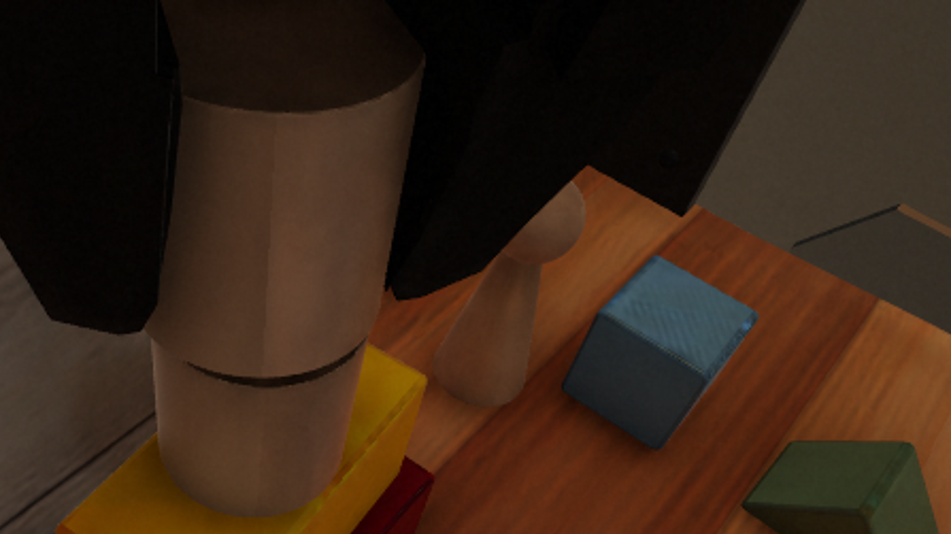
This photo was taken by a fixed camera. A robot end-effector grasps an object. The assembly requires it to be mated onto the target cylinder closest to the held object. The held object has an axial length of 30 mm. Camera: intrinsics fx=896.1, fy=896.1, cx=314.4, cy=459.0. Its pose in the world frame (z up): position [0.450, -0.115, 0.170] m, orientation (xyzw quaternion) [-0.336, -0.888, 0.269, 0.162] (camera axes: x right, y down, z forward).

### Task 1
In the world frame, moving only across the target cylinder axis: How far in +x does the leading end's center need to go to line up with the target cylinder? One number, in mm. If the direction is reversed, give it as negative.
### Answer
-6

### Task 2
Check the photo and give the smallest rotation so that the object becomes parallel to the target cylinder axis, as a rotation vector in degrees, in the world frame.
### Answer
[-3, 1, 0]

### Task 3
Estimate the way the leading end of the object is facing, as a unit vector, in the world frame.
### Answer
[0.02, 0.06, -1.00]

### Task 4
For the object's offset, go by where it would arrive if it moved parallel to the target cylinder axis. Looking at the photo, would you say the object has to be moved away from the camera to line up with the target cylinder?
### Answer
Yes

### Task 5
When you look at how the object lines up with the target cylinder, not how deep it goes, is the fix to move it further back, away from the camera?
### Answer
Yes

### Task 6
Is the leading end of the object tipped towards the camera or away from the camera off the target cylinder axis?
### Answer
towards
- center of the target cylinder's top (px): (262, 301)
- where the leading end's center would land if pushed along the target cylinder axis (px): (252, 343)
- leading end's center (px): (255, 289)
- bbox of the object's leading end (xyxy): [129, 214, 380, 378]
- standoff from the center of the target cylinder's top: 9 mm
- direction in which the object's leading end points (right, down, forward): [-0.08, 0.63, 0.77]
